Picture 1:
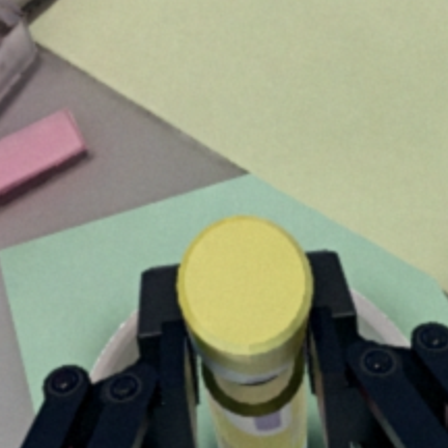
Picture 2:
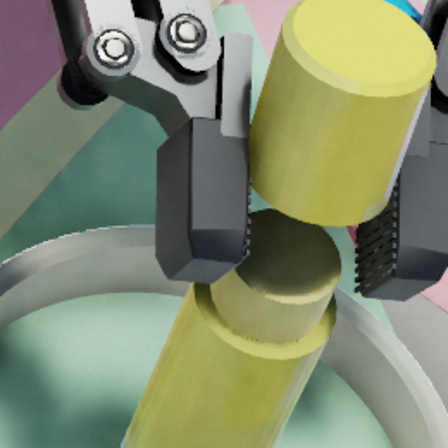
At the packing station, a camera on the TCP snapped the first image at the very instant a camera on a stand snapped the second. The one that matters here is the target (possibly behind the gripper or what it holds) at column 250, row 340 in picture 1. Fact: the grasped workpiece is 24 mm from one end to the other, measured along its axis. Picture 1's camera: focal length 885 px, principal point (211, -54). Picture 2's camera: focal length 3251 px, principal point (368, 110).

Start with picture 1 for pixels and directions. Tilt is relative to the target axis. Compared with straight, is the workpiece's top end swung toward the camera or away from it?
The top end is swung toward the camera.

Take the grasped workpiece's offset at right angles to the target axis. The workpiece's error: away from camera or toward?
Toward the camera.
